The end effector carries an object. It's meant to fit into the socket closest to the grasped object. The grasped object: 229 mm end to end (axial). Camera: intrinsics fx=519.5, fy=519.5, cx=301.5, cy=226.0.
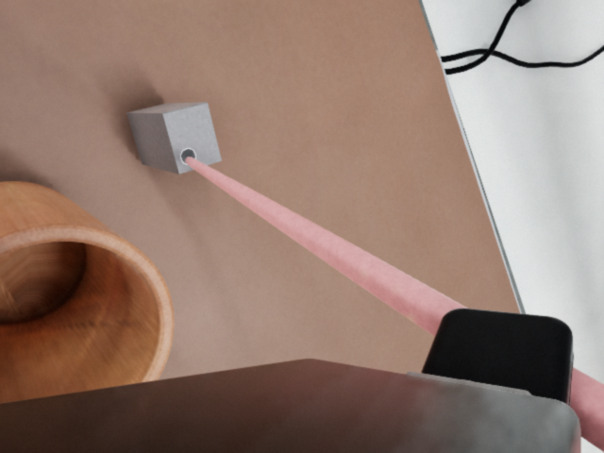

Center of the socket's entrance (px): (188, 156)
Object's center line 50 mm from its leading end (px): (224, 182)
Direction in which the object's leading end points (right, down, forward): [-0.48, -0.29, 0.83]
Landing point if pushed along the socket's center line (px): (187, 159)
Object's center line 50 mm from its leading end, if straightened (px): (234, 169)
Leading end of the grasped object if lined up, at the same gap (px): (189, 156)
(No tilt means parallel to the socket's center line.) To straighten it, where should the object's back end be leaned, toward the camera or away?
It should be leaned away from the camera.
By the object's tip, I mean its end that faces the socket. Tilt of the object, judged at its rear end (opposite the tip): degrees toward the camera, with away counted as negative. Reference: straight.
4°
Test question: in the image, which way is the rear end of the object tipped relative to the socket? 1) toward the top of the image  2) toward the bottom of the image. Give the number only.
2
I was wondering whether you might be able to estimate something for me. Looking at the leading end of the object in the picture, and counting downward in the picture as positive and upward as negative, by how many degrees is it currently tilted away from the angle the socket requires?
-7°
